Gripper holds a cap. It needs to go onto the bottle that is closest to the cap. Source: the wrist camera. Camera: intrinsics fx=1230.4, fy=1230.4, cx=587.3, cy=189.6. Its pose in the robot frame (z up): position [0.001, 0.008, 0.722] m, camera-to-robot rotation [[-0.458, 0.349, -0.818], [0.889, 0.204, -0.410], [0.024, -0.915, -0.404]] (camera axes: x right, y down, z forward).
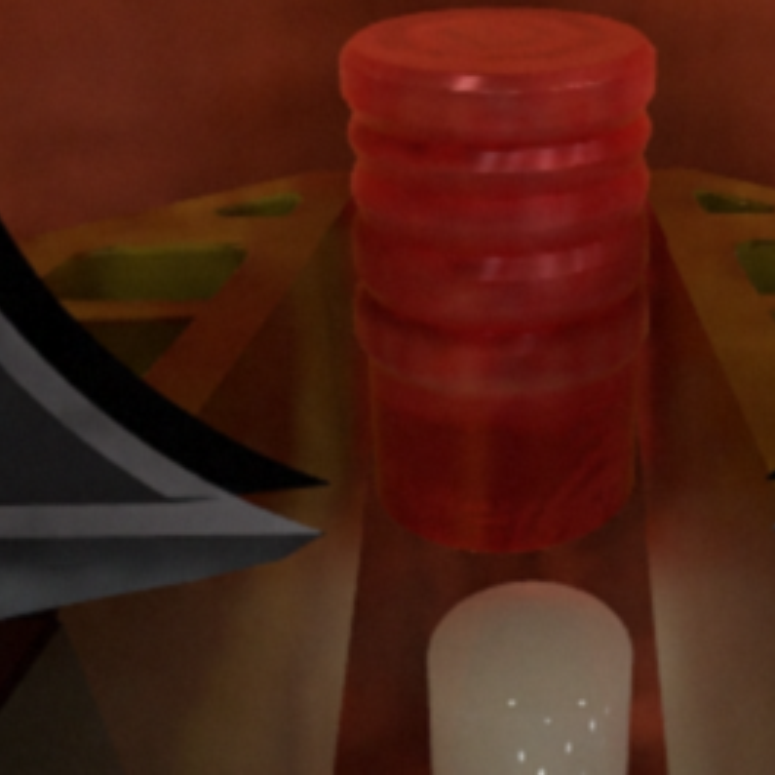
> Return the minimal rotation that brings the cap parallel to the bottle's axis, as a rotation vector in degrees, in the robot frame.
[-3, 3, 0]
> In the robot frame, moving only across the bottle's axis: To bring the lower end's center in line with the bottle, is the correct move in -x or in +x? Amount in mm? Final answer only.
3.5 mm -x
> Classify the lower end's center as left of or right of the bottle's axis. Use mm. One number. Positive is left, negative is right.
2.1
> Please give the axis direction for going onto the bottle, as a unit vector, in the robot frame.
[0.00, 0.00, -1.00]
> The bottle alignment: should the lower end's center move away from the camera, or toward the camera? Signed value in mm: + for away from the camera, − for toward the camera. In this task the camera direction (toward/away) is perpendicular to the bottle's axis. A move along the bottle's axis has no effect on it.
2.9
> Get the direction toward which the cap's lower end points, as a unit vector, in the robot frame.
[0.05, 0.04, -1.00]
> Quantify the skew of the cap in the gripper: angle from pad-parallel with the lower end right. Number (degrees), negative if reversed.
0
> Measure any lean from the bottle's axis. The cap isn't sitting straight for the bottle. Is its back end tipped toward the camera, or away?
Away
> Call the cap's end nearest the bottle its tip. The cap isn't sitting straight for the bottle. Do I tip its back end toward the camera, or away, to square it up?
Toward
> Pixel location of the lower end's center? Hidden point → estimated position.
[506, 479]
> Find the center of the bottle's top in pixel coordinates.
[530, 650]
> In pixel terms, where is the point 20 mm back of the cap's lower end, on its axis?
[502, 251]
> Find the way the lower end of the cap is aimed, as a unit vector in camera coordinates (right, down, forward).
[-0.01, 0.94, 0.34]
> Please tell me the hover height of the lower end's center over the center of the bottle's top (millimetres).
21.0
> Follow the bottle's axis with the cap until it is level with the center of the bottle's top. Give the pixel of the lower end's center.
[507, 675]
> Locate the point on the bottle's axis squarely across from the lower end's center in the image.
[531, 457]
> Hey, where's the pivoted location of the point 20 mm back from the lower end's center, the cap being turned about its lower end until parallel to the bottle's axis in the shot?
[505, 259]
